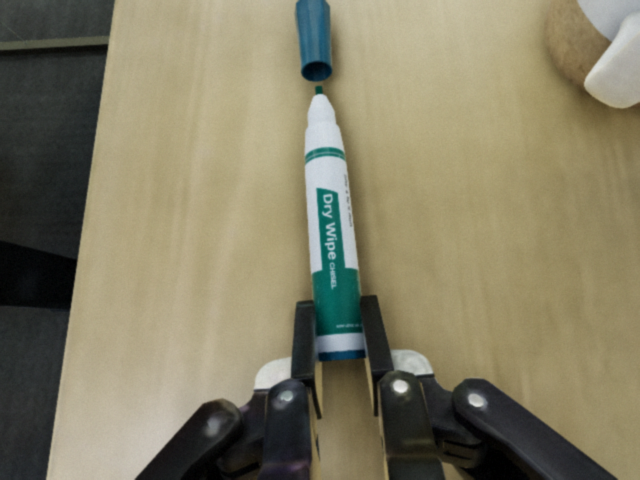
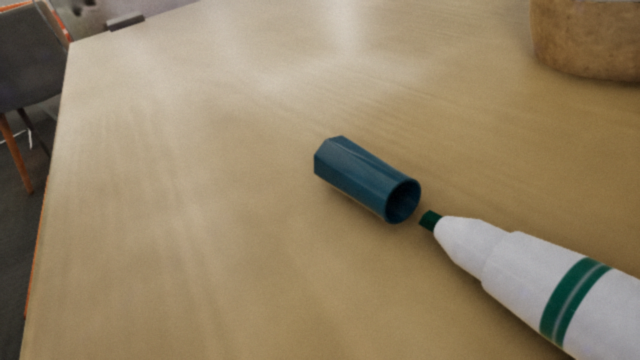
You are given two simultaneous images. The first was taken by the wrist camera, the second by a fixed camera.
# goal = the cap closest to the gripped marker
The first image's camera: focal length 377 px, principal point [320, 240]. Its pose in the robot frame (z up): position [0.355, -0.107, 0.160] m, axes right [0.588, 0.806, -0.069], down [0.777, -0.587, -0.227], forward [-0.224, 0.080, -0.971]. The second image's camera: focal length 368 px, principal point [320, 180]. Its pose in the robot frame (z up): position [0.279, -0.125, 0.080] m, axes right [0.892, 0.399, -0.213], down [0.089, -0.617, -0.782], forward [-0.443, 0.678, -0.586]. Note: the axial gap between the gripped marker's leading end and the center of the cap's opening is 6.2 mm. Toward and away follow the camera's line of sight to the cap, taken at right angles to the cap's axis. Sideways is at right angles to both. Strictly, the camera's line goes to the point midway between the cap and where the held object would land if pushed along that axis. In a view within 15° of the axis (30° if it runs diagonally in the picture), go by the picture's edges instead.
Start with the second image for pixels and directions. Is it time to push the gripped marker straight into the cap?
No. Swing the gripped marker's back end 2 degrees toward the bottom of the picture and 2 degrees further from the camera, pivoting on its leading end. Then slide it straight in.
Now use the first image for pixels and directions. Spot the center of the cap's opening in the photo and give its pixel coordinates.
[316, 71]
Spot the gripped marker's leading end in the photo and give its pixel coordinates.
[318, 86]
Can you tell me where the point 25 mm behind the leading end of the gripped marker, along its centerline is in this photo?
[322, 133]
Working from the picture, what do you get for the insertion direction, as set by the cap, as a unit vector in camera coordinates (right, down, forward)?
[-0.07, -0.97, 0.24]
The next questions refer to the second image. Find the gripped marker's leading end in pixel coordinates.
[420, 217]
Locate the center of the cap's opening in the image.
[402, 202]
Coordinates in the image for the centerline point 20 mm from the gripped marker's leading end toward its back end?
[485, 254]
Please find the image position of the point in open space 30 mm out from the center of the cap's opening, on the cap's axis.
[498, 262]
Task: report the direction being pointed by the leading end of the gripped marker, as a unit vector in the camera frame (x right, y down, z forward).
[-0.53, -0.35, 0.77]
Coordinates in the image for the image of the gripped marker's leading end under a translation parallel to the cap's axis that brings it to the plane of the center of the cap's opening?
[404, 207]
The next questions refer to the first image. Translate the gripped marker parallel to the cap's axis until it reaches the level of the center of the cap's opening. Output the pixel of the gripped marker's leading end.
[317, 74]
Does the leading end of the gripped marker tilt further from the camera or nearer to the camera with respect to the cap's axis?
Further
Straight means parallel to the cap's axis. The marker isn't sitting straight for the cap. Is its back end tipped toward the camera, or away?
Toward
